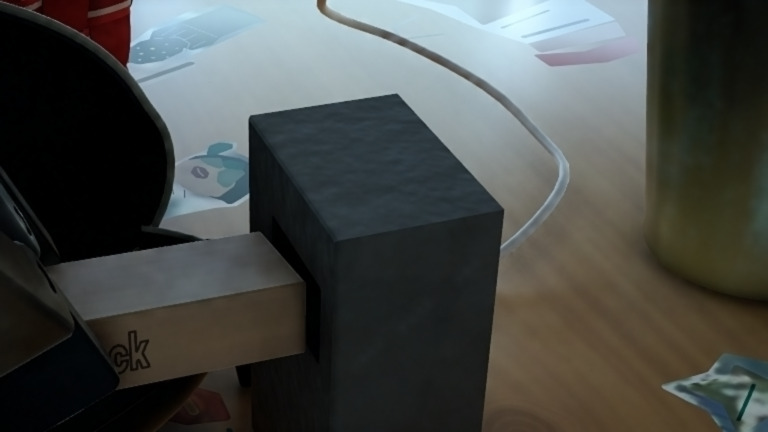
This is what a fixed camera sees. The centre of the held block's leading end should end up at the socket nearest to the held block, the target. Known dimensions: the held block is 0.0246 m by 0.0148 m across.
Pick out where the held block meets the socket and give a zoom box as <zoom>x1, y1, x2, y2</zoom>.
<zoom>0, 62, 370, 432</zoom>
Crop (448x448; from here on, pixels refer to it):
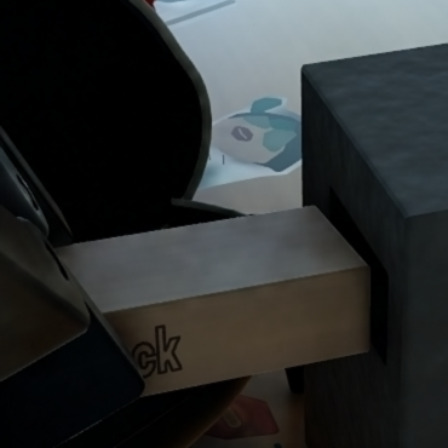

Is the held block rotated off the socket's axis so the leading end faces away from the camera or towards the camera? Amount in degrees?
Away, 2.6°

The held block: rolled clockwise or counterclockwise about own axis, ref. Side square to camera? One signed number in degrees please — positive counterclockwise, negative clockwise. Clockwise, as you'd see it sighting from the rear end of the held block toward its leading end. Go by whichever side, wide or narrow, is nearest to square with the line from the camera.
-28.6

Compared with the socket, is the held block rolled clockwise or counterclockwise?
Counterclockwise

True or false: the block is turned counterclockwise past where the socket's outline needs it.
True

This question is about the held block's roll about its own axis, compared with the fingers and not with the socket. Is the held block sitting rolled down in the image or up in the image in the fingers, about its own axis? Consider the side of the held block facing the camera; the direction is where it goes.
Up

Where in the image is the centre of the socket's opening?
(357, 273)

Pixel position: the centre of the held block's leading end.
(342, 275)

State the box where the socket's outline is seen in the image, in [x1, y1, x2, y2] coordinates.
[329, 184, 388, 367]

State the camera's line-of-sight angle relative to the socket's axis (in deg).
73.7°

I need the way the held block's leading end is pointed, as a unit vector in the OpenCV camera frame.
[0.91, -0.15, 0.39]

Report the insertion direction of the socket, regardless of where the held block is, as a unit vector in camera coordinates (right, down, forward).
[0.92, -0.17, 0.35]

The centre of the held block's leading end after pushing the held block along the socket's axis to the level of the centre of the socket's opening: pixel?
(357, 273)

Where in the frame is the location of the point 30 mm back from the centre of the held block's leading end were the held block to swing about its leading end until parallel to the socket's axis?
(156, 313)
